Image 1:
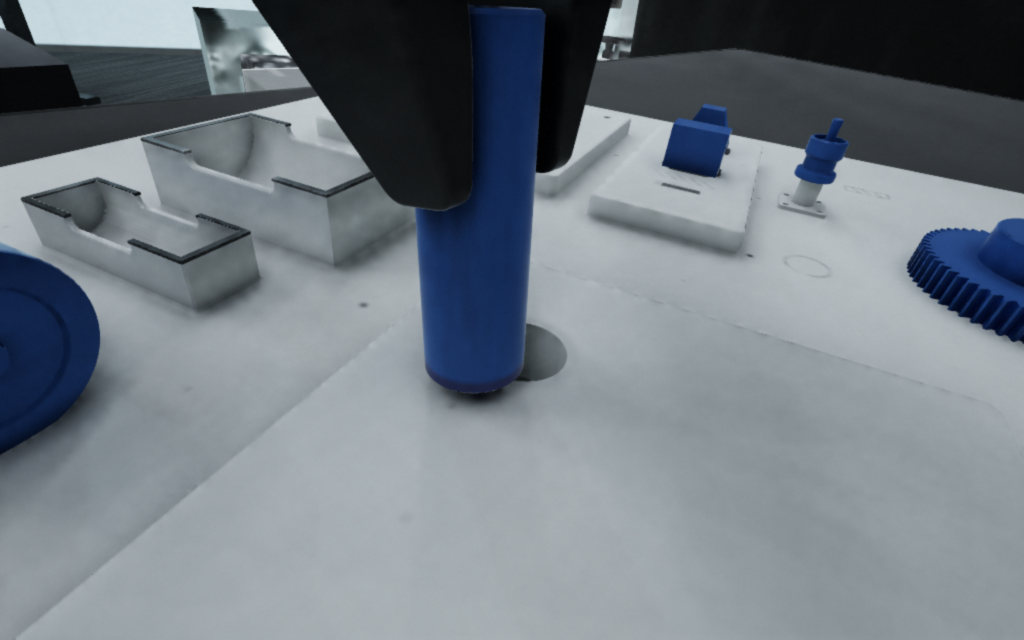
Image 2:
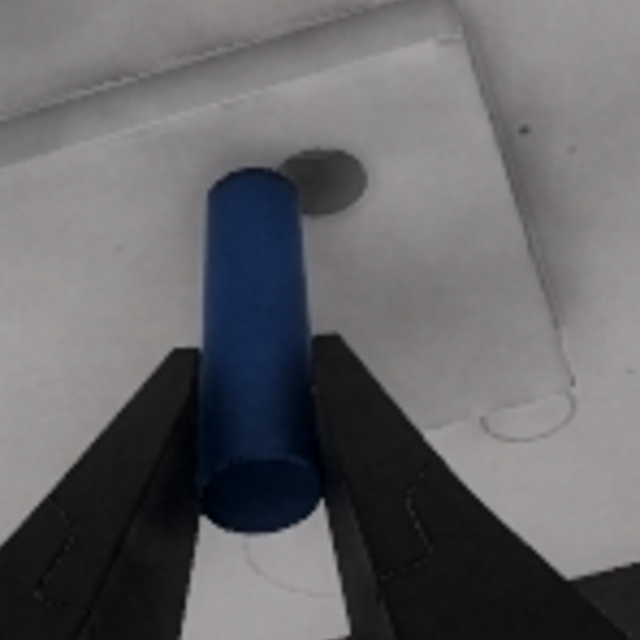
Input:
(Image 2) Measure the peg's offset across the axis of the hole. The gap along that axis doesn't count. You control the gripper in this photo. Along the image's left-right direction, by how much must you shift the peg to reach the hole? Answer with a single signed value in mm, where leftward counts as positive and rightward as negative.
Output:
-11.7 mm

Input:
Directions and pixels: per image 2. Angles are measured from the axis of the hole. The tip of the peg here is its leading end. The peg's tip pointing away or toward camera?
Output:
away
